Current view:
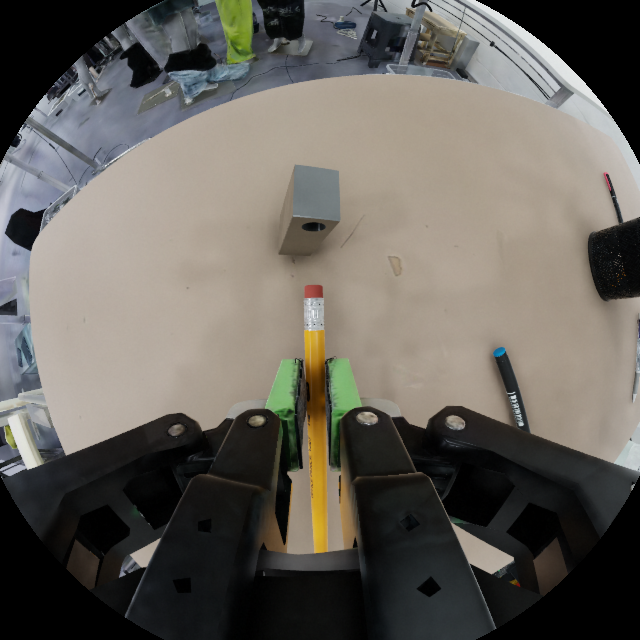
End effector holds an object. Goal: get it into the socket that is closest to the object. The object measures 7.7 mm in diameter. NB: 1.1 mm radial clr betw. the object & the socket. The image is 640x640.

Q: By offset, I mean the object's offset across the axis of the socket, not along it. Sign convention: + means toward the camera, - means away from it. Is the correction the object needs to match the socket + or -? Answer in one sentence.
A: The correction is -.

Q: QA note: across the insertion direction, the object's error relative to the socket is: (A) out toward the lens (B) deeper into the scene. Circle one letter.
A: A

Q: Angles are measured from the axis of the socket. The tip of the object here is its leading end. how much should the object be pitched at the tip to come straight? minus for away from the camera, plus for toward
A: -2.5°
